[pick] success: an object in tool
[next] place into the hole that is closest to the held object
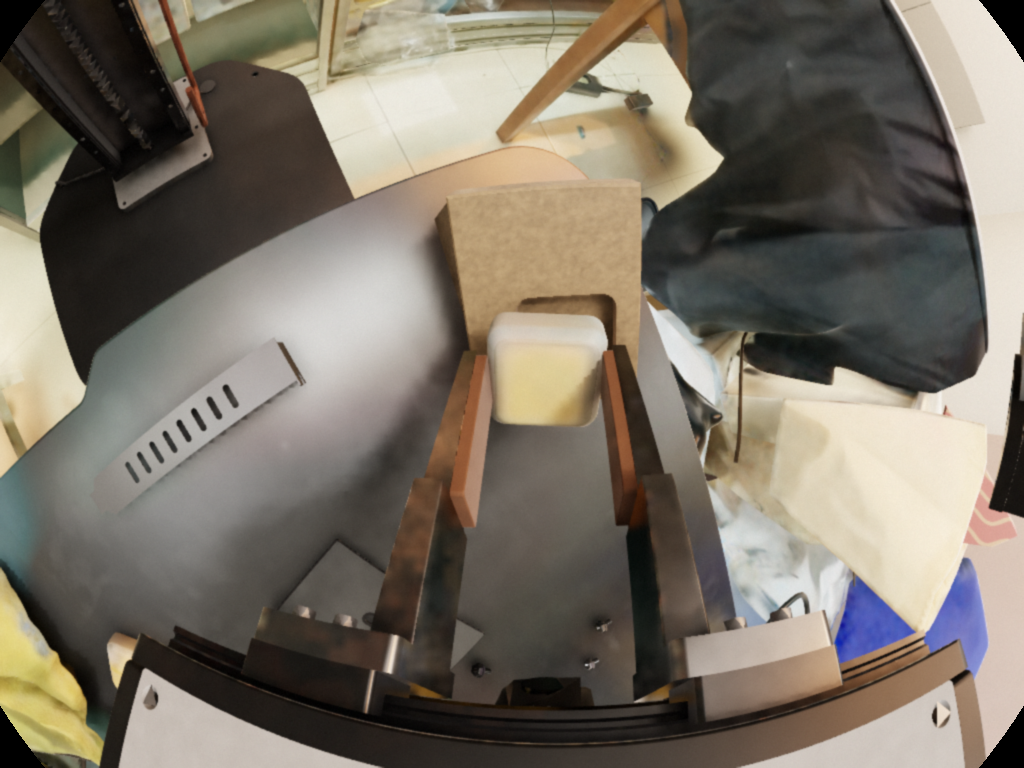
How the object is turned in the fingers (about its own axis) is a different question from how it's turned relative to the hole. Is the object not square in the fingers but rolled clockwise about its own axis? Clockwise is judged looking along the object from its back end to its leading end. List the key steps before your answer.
Across its leading end, its midline runs from (491, 360) to (599, 365)
Square in the fingers, that would run from (491, 364) to (599, 360)
So it's rolled about 6° clockwise
Final answer: Yes
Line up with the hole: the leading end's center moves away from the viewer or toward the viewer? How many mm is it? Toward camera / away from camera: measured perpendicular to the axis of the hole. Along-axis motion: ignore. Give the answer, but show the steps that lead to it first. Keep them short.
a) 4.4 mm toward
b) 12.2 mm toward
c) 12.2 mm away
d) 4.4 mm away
Leading end at (545, 362), hole at (567, 341)
Gap along the axis ≈ 22.5 mm
Pushed straight in, it lands at (545, 331)
Its miss has a component of 11.0 px toward the viewer
Scale that way ≈ 2.5 px/mm
Offset = 11.0 / 2.5 = 4.4 mm
Final answer: d
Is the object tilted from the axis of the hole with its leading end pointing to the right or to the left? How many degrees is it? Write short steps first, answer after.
Leading end at (545, 362)
10 mm back along its center line: (545, 379)
If it were straight, that would be at (545, 379)
The difference has a component of 0.0 px to the left
At about 3.46 px/mm, that's 0.0 / 3.46 = 0.0 mm
Its back end leans asin(0.0 / 10) = 0° that way
Final answer: 0°
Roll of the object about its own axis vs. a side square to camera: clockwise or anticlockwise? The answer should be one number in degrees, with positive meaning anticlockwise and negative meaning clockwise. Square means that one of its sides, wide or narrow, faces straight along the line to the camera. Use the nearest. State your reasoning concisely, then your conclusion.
Across its leading end, its midline runs from (491, 360) to (599, 365)
Square to the camera, that would run from (491, 362) to (599, 363)
So it's rolled about 2° clockwise
Final answer: -2
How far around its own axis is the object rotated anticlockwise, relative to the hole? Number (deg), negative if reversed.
-6
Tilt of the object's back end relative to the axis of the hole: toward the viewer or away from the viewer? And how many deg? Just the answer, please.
0°
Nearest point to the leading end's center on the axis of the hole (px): (570, 374)
